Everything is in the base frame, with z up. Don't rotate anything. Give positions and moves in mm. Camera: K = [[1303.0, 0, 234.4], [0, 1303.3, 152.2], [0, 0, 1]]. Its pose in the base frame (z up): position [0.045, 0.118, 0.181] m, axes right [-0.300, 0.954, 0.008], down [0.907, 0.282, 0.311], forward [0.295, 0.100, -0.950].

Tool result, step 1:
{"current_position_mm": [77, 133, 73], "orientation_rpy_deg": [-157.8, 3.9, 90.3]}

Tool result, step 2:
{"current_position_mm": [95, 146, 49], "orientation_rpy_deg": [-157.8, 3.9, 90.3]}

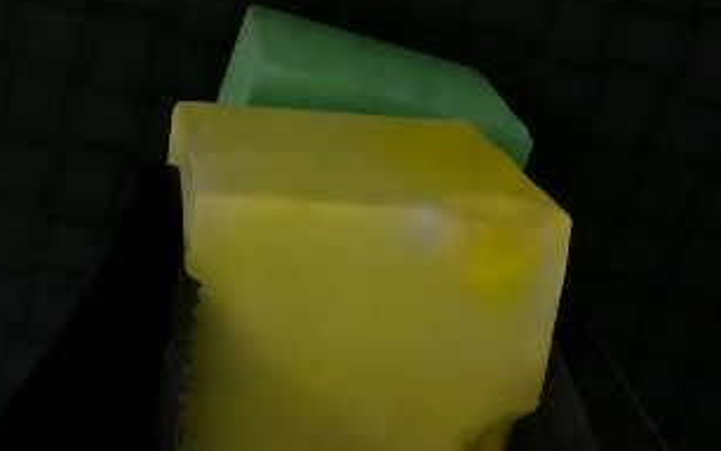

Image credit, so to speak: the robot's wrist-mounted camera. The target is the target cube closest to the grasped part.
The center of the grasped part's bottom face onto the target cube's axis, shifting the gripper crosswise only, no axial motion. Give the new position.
[93, 151, 49]
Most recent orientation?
[-157.8, 3.9, 90.3]
